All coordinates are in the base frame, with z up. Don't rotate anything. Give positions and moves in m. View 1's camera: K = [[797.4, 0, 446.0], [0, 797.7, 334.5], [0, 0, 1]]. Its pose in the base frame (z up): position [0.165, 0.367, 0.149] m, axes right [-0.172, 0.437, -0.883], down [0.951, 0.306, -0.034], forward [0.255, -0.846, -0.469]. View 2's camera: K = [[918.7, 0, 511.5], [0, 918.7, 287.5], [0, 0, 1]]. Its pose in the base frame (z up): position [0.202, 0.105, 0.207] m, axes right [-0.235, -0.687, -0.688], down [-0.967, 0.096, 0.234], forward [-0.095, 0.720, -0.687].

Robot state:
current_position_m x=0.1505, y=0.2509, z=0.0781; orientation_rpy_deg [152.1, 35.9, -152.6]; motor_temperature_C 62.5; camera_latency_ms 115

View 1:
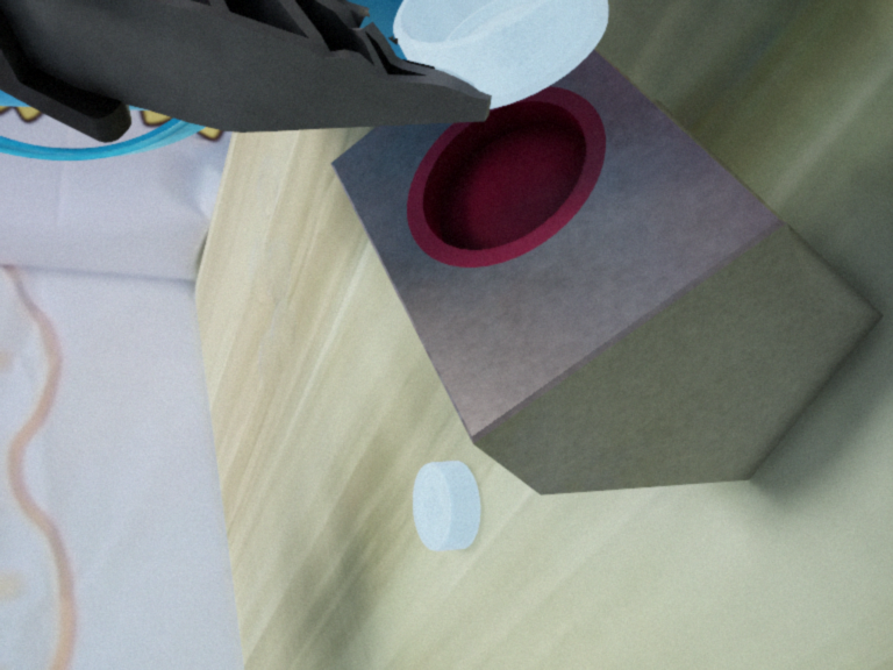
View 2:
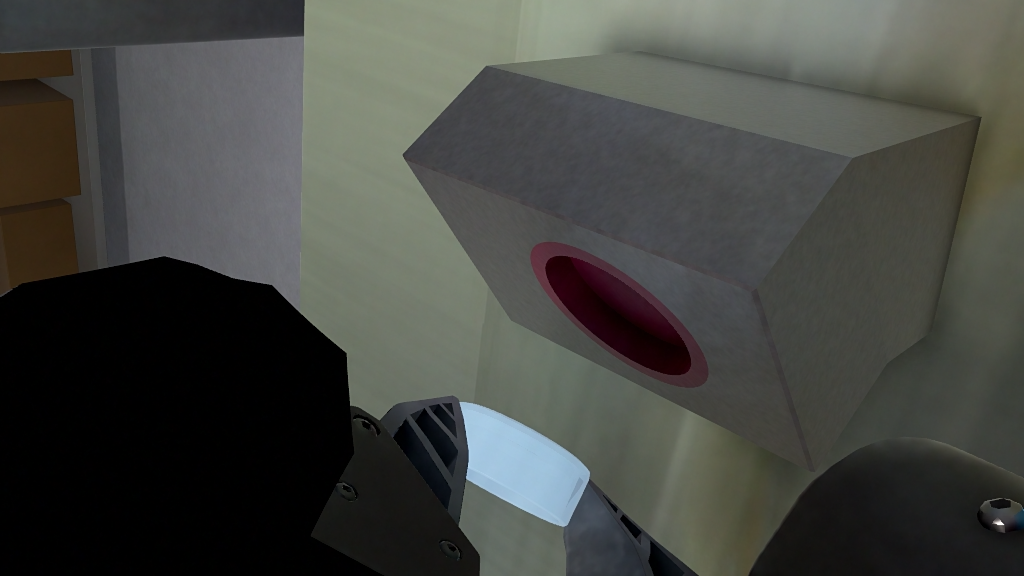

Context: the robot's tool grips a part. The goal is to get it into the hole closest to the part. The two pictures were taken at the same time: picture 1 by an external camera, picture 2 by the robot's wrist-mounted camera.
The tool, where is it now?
x=0.1505, y=0.2509, z=0.0781
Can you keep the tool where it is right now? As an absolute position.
x=0.1505, y=0.2509, z=0.0781
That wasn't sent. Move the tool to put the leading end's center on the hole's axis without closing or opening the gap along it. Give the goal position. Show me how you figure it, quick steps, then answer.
Now at x=0.1505, y=0.2509, z=0.0781
Move by x=0.0060, y=-0.0125, z=0.0086
x: 0.1505 + 0.0060 = 0.1565
y: 0.2509 - 0.0125 = 0.2384
z: 0.0781 + 0.0086 = 0.0867
=> x=0.1565, y=0.2384, z=0.0867
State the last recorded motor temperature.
62.5 C
